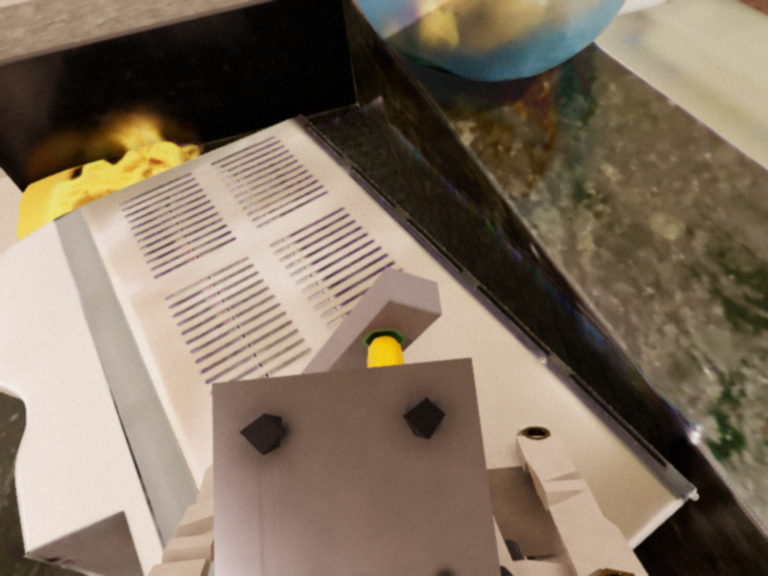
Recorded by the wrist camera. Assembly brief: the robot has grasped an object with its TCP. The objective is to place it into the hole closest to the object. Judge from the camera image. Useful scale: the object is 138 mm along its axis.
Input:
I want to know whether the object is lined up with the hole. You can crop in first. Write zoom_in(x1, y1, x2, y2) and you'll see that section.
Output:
zoom_in(320, 290, 420, 390)
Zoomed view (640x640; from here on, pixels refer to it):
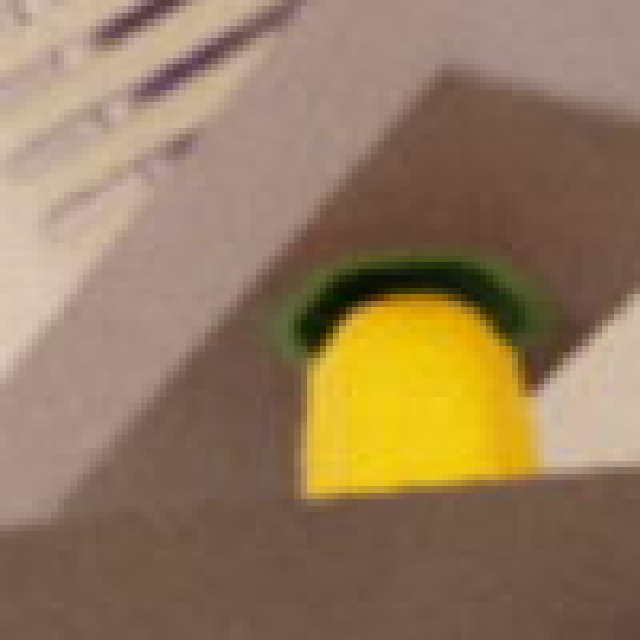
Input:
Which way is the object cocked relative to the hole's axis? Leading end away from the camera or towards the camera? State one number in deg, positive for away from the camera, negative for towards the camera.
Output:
-2
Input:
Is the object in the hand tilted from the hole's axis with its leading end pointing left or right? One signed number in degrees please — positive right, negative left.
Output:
0
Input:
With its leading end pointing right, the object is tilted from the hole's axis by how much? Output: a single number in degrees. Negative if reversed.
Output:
0
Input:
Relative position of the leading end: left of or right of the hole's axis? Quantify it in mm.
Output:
0.0 mm
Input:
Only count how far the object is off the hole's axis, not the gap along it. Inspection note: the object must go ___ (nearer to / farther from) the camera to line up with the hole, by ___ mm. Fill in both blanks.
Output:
Farther from, 3.8 mm
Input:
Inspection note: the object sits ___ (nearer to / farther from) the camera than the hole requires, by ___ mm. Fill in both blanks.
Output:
Nearer to, 3.8 mm
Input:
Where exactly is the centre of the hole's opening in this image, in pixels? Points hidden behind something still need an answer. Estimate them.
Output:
x=411, y=324
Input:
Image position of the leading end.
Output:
x=410, y=326
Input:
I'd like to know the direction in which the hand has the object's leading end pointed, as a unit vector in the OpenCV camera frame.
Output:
[-0.06, -0.81, 0.58]
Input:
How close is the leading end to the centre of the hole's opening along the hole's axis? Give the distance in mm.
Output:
2.5 mm
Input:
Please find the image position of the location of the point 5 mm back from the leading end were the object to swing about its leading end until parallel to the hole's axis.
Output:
x=415, y=398
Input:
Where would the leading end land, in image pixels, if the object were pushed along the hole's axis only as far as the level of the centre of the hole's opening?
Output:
x=408, y=291
